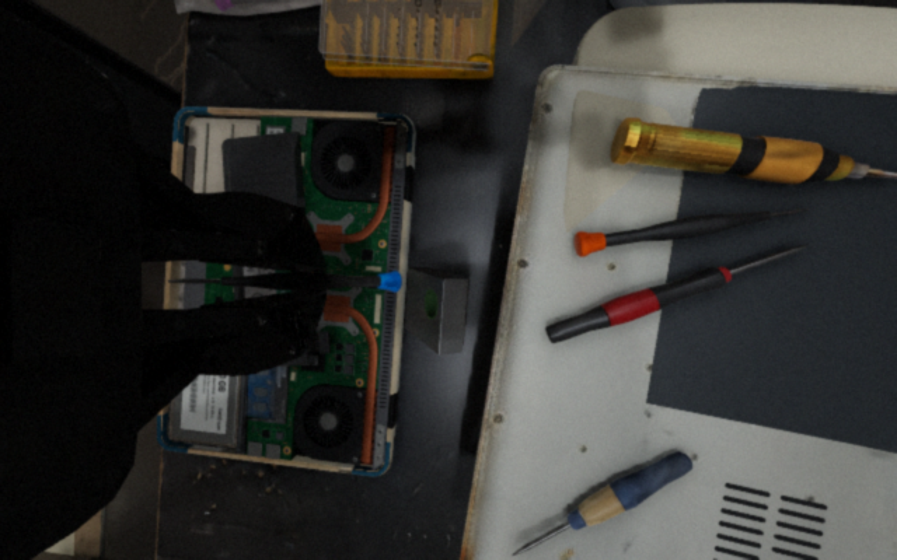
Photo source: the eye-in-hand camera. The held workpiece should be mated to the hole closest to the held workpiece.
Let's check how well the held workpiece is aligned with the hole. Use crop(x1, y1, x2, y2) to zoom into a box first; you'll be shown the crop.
crop(300, 190, 450, 340)
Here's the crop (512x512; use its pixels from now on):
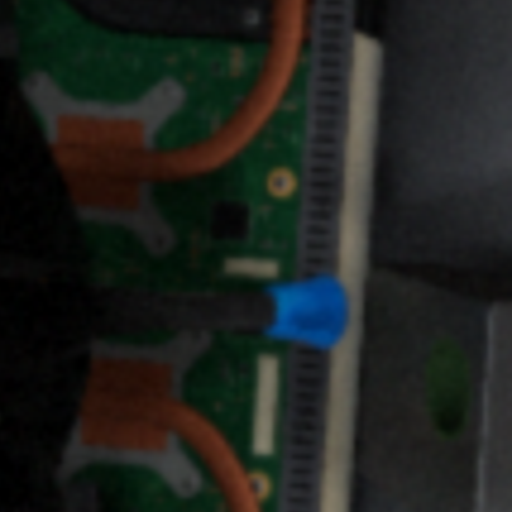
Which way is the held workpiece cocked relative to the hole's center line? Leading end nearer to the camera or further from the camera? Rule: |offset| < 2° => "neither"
further
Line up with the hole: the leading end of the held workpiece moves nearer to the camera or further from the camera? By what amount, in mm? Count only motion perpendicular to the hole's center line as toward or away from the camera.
Hard to tell from this view: probably between 8.0 mm nearer and 2.0 mm further. A closer look or another angle would help.
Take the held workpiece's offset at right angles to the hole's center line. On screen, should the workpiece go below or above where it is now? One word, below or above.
below
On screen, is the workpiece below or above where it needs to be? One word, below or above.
above
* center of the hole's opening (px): (447, 389)
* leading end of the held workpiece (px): (334, 311)
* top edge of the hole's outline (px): (445, 344)
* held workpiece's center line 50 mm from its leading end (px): (69, 310)
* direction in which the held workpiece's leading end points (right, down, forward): [0.82, 0.00, 0.57]
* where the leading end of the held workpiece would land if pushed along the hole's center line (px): (442, 309)
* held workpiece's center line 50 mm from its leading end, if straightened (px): (64, 314)
